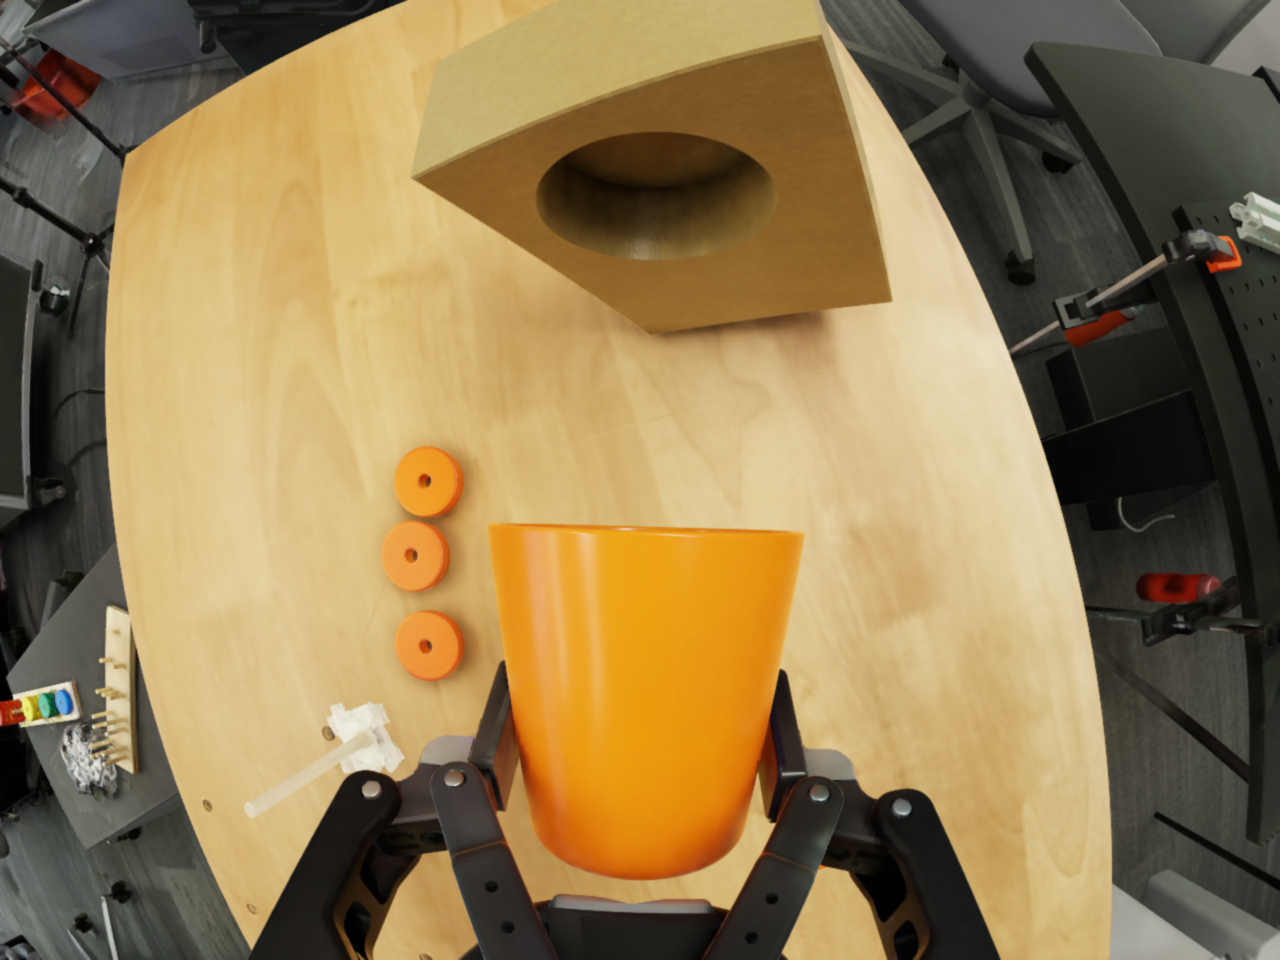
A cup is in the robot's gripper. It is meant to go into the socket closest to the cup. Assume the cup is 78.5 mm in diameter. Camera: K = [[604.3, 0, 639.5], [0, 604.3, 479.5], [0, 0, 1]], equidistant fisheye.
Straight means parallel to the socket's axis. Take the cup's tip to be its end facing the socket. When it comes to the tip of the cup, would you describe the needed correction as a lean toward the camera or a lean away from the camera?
Away
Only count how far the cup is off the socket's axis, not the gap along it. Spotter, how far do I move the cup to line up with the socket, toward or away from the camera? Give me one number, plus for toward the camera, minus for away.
-24.8 mm
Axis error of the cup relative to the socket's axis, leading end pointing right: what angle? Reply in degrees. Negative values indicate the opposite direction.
1
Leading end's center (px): (646, 528)
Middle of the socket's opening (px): (656, 206)
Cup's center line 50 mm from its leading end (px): (640, 720)
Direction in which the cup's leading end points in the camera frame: [0.03, -1.00, 0.07]
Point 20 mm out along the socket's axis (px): (657, 257)
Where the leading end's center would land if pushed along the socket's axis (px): (646, 163)
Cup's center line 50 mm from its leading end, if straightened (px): (645, 723)
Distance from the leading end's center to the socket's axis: 25.0 mm
